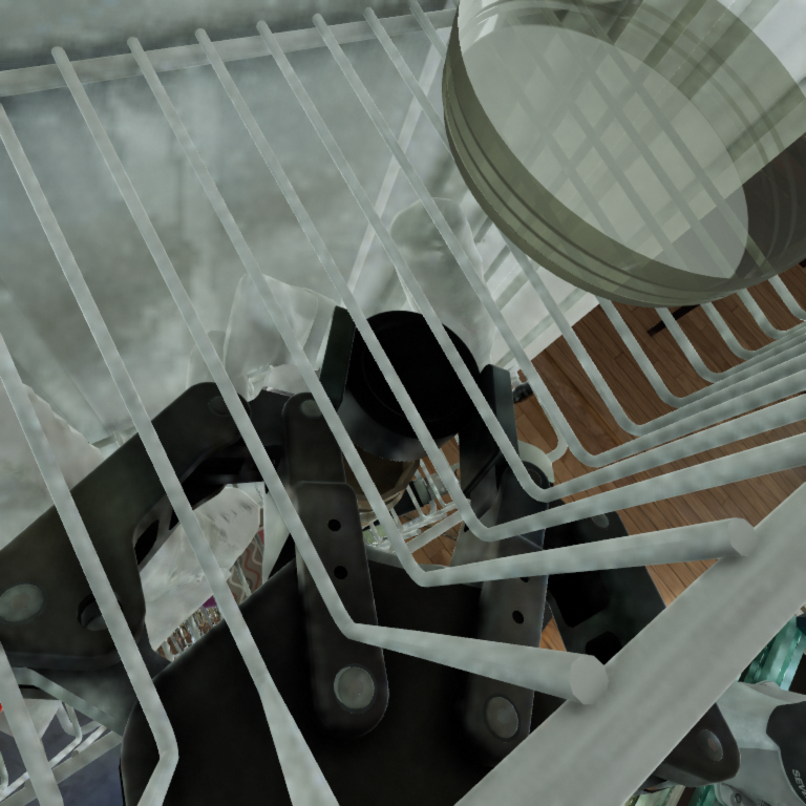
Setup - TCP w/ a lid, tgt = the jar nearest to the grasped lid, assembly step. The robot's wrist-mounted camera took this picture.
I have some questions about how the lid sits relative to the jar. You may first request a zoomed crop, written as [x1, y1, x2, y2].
[250, 270, 520, 540]
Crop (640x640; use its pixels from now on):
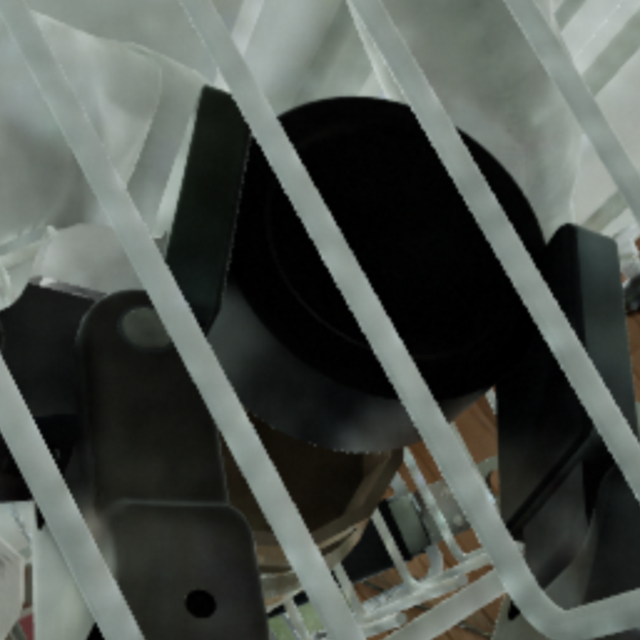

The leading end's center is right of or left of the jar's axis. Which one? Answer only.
right

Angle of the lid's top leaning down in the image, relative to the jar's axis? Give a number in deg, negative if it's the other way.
-6.3

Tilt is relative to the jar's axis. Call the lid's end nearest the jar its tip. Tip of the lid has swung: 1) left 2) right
1

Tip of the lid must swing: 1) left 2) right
2

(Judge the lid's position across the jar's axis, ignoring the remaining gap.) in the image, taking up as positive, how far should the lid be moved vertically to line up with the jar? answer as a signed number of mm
-11.3 mm

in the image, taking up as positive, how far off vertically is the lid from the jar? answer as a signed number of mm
+11.3 mm
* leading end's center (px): [342, 303]
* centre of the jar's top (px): [279, 416]
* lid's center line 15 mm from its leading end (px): [382, 250]
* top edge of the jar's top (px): [282, 293]
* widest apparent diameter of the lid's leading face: 323 px
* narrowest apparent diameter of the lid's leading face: 266 px
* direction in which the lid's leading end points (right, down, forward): [-0.35, 0.44, 0.82]
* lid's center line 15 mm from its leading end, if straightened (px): [373, 260]
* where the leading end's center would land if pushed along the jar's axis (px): [311, 347]
